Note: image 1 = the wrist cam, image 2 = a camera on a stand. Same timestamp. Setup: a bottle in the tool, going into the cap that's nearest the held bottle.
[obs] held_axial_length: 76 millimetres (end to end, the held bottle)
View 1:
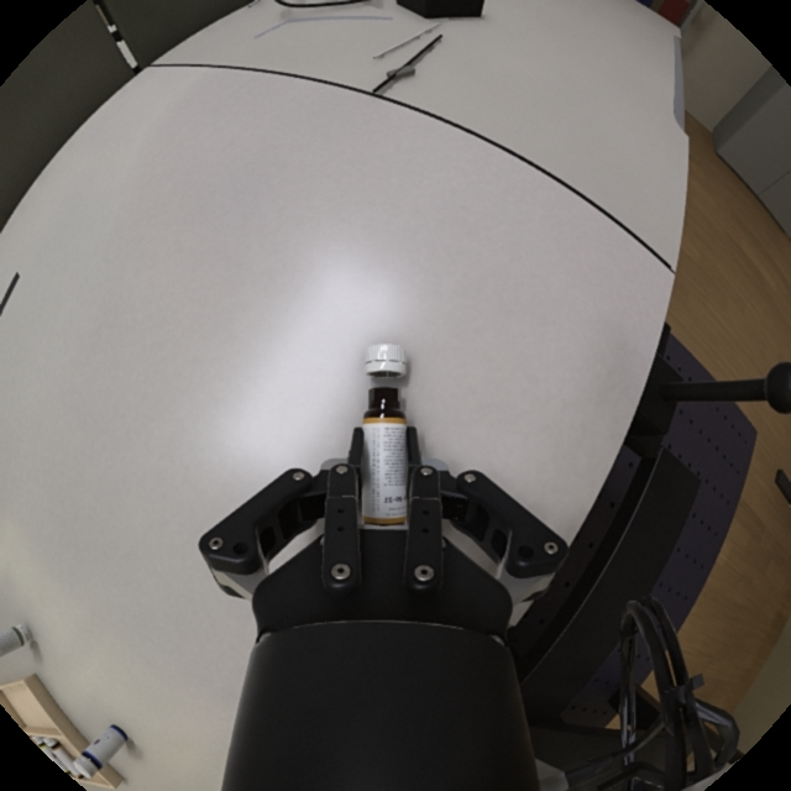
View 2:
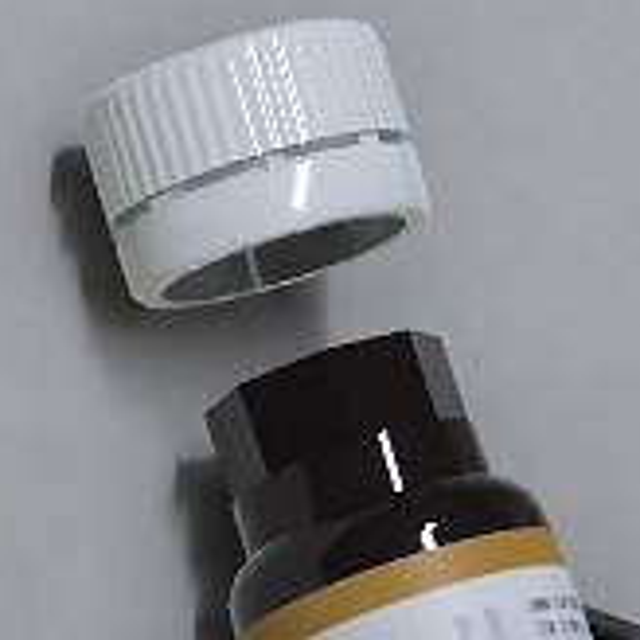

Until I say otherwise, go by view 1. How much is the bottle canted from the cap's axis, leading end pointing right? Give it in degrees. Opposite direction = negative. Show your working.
Leading end at (385,390)
50 mm back along its center line: (384,481)
If it were straight, that would be at (383,481)
The difference has a component of 0.5 px right
At about 1.85 px/mm, that's 0.5 / 1.85 = 0.3 mm
Its rear end leans asin(0.3 / 50) = 0° that way
So: 0
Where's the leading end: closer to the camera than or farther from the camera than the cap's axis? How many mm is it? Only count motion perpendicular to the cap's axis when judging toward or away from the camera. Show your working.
View 1: leading end at (385,390), cap at (385,374)
View 2: leading end at (321,374), cap at (283,259)
Let g be the gap along the axis, d the offset away from view 1's camera, and s the offset to the right in view 1
s ≈ -0.1 mm
In view 1 it looks 8.7 mm out along the axis: 0.98 g + 0.19 d = 8.7
In view 2 it looks 0.1 mm across the axis (right is positive): -0.69 d + 0.72 s = 0.1
Solving: g = 8.9 mm, d = -0.2 mm
So: 0.2 mm closer
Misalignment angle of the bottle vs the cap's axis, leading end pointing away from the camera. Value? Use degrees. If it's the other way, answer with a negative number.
2
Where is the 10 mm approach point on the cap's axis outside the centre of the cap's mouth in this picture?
(385,392)
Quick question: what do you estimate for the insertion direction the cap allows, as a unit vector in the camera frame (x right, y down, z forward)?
[0.01, -0.99, 0.13]
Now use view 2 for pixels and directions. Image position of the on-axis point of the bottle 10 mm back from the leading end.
(366,504)
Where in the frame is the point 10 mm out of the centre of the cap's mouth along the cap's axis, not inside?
(324,389)
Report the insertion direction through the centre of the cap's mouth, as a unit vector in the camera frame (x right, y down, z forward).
[-0.29, -0.93, 0.20]
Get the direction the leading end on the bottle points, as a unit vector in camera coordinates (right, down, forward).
[-0.32, -0.92, 0.23]
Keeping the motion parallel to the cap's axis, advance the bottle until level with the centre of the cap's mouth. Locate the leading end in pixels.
(285,257)
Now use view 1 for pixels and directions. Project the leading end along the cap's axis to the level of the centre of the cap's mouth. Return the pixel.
(385,374)
